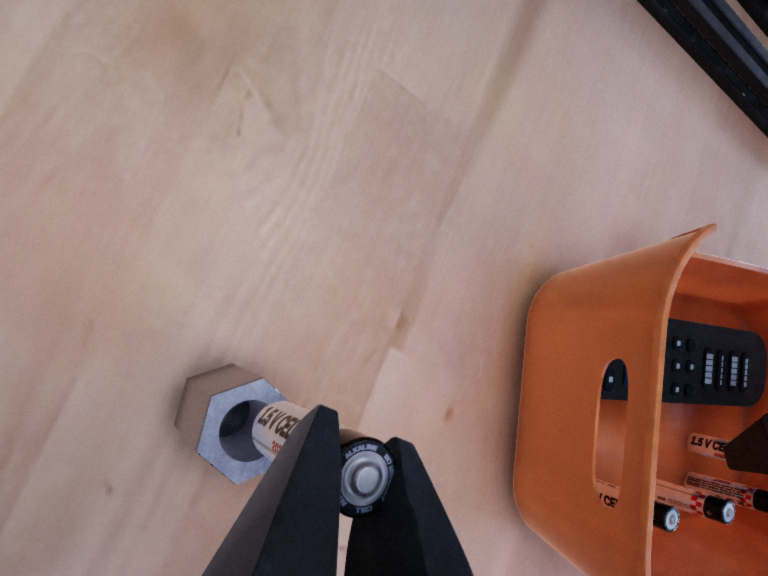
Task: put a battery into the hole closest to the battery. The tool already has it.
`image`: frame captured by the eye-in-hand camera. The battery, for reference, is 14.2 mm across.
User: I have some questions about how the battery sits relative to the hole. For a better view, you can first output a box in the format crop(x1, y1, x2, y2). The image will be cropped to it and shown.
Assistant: crop(190, 320, 390, 520)
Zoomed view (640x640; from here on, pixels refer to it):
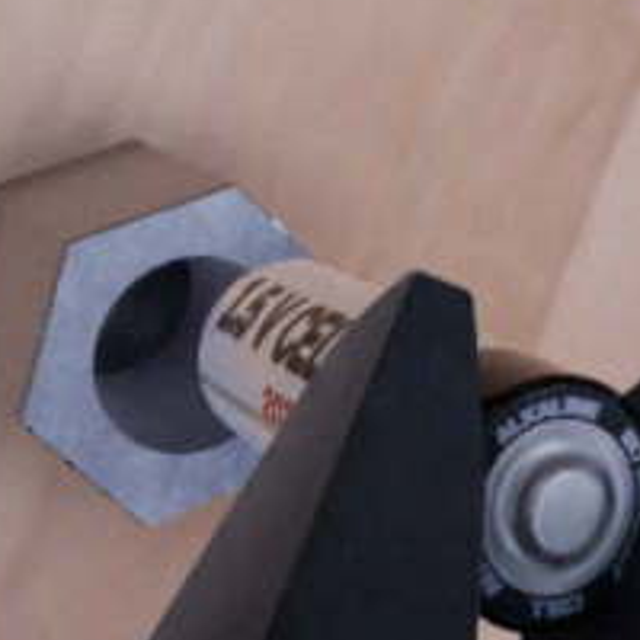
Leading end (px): [284, 349]
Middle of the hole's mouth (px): [192, 354]
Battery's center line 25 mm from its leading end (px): [400, 416]
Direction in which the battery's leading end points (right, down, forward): [-0.47, 0.04, 0.88]
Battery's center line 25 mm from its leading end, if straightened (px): [405, 428]
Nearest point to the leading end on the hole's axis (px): [250, 399]
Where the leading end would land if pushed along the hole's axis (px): [223, 309]

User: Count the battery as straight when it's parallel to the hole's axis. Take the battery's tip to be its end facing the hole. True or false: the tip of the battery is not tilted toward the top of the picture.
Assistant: True

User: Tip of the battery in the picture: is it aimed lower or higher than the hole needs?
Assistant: lower

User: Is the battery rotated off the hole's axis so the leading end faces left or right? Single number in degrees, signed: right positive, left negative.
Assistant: +1

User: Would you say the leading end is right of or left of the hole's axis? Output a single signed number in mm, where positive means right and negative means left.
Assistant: +3

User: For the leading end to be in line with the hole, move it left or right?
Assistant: Left

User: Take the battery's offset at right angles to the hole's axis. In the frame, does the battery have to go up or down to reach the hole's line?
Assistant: It has to go down in the frame.
